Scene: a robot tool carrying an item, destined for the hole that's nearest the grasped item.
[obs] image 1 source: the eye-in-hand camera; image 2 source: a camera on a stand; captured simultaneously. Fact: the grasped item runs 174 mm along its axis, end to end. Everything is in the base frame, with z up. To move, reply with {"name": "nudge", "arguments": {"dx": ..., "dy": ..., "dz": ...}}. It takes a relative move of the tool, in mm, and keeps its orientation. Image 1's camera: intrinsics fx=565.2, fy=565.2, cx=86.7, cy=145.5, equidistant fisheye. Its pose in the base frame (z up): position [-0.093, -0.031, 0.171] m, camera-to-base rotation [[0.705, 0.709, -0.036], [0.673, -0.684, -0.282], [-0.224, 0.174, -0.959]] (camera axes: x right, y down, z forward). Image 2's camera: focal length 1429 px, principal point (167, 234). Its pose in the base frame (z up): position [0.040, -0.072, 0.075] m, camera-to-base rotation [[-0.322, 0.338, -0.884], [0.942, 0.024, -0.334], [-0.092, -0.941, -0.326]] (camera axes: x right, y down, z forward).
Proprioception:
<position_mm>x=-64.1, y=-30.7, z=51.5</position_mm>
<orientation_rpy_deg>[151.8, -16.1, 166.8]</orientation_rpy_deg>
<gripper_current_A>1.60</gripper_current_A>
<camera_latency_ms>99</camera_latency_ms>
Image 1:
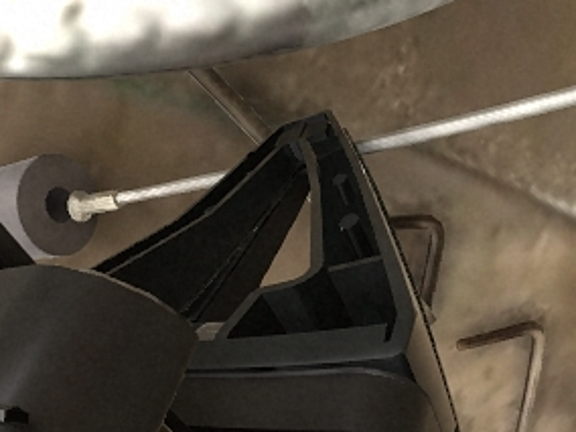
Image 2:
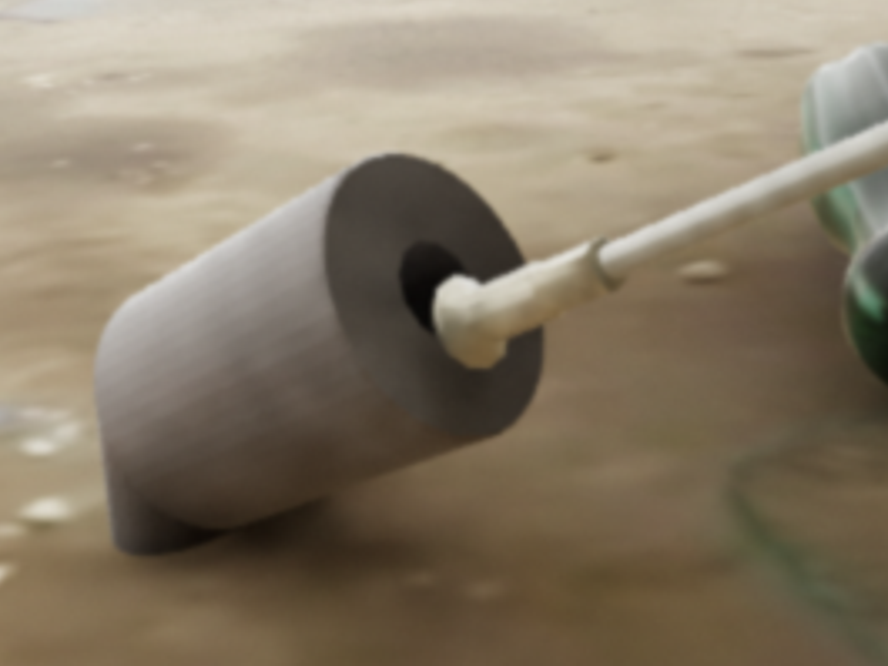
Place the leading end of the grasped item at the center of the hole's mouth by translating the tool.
{"name": "nudge", "arguments": {"dx": -3.8, "dy": -2.1, "dz": 2.4}}
